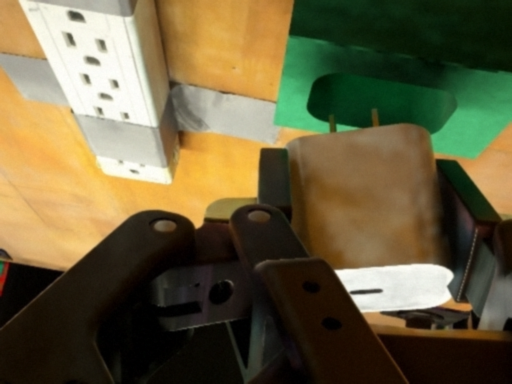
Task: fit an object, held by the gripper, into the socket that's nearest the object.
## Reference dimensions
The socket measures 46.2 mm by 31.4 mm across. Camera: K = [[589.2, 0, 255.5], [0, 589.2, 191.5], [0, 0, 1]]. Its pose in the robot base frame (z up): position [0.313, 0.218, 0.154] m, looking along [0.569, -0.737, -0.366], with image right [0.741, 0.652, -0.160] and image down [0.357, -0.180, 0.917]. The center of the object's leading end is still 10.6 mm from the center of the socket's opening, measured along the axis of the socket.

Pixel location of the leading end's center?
[353, 115]
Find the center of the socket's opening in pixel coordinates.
[378, 107]
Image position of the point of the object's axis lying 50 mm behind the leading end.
[364, 264]
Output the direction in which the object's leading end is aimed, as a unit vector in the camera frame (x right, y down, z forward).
[0.03, -0.84, 0.55]
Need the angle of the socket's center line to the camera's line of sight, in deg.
59 deg
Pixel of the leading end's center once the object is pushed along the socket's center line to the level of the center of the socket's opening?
[356, 85]
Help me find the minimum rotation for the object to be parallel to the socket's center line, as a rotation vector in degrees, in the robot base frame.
[13, 2, 0]
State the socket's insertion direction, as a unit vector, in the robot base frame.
[0.00, 0.00, -1.00]
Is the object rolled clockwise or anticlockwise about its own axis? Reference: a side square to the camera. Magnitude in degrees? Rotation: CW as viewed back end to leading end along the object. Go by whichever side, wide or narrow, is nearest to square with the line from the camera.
anticlockwise, 3 deg
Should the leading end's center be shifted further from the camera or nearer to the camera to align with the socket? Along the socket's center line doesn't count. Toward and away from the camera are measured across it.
further
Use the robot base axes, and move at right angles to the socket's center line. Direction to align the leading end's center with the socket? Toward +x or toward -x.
+x
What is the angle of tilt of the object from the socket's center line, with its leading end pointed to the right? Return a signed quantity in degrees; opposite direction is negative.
-8
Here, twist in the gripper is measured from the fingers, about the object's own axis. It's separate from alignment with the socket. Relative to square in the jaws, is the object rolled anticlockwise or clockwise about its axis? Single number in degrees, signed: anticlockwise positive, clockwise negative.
+17
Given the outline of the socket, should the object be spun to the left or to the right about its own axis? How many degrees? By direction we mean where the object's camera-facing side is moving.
right, 18 deg
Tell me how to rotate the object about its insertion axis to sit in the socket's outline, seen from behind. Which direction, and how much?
Clockwise, 18 degrees
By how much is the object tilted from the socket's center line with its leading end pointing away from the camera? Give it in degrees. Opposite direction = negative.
+11
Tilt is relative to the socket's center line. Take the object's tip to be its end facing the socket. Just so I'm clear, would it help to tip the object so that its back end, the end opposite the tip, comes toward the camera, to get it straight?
No
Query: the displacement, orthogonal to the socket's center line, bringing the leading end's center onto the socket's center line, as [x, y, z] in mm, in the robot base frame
[13.8, -2.2, 0.0]
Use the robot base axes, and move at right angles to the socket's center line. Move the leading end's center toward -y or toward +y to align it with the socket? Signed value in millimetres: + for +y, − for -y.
-2
